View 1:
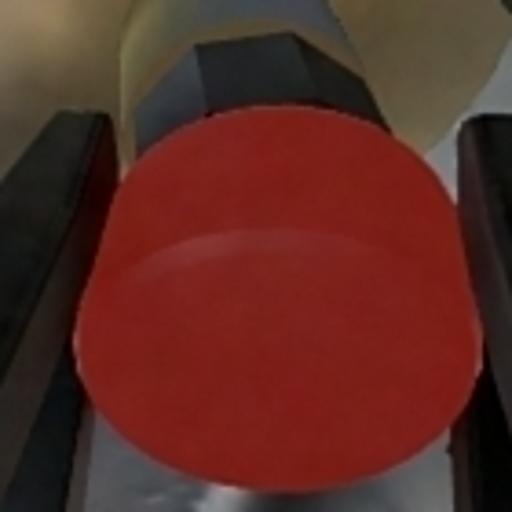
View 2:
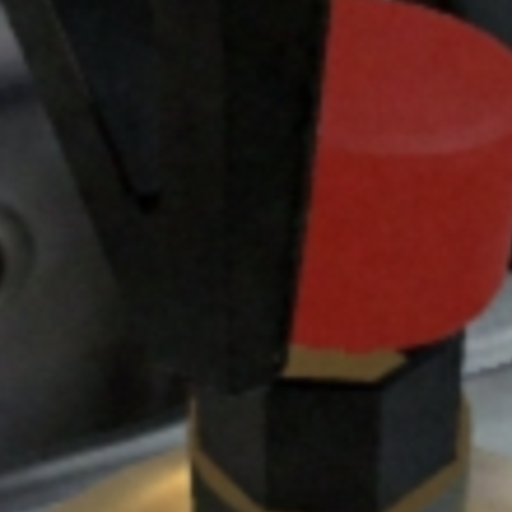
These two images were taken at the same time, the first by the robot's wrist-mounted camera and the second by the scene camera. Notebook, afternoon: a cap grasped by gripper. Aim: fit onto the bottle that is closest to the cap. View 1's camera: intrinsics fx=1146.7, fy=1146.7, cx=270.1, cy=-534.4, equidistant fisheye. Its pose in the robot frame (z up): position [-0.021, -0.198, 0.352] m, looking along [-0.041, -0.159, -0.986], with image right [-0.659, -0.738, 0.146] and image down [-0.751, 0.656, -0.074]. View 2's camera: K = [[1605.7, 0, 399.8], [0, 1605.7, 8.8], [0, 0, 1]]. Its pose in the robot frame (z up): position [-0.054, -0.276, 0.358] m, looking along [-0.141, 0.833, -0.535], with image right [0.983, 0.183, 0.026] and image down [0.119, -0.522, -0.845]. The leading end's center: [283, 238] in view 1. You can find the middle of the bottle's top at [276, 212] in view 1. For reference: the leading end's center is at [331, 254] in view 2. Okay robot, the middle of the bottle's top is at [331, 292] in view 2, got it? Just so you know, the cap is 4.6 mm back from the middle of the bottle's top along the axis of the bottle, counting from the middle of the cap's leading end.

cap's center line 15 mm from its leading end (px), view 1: [278, 339]
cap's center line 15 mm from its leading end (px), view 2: [353, 110]
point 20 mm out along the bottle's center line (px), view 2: [331, 117]
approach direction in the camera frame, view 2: [-0.03, 0.84, 0.53]
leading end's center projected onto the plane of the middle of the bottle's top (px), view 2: [331, 291]
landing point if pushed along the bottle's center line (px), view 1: [275, 212]

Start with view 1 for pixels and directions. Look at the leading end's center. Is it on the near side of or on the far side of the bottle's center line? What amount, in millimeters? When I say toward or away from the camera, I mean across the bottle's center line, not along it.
0.0 mm

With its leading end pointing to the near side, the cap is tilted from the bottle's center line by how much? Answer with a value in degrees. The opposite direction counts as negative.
0

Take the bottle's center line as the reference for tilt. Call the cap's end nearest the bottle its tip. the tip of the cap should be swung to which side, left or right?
left

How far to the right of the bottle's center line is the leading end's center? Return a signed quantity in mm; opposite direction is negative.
-0.1

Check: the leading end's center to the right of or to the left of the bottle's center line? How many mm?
0.1 mm left
